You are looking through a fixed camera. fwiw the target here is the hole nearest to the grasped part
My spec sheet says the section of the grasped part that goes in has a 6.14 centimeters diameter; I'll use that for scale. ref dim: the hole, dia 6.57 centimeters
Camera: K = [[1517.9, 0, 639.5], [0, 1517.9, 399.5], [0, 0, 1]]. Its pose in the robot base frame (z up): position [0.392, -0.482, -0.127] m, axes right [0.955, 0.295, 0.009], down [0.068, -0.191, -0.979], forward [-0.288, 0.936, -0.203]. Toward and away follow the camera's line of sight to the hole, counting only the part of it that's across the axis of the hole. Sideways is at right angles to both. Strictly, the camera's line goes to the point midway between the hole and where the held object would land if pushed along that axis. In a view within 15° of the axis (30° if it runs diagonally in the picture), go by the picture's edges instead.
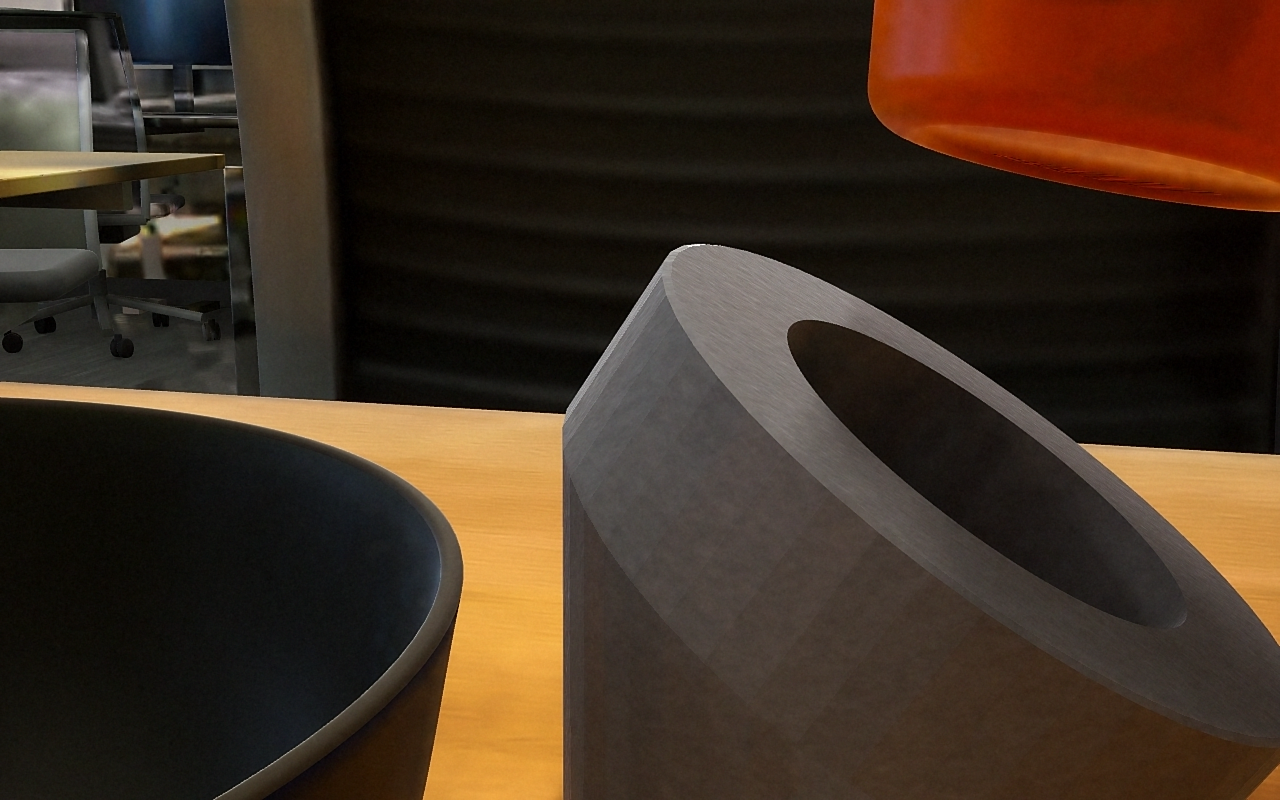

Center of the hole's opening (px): (985, 463)
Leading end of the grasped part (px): (1102, 169)
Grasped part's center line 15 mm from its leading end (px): (1132, 40)
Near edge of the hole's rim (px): (951, 518)
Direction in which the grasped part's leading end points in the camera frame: [-0.20, 0.98, 0.09]
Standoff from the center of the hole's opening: 42 mm
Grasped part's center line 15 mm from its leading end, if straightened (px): (1186, 58)
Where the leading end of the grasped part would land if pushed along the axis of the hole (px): (892, 448)
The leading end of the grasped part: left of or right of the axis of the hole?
Left
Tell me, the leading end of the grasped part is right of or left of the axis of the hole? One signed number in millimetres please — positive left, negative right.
11
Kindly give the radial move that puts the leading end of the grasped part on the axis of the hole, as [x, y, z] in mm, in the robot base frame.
[10.0, 22.6, -6.5]
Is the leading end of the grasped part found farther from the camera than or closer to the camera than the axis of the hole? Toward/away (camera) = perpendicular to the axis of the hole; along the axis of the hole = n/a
Closer
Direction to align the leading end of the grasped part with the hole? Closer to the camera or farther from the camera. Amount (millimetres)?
Farther, 23 mm
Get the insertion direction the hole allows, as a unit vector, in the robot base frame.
[-0.55, 0.00, -0.84]
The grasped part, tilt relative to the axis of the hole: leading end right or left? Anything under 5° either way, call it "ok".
Right
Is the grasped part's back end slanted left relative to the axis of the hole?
Yes
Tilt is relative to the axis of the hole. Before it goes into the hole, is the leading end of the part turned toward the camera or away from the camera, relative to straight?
toward
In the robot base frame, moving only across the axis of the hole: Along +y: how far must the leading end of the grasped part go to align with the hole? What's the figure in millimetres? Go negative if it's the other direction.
23
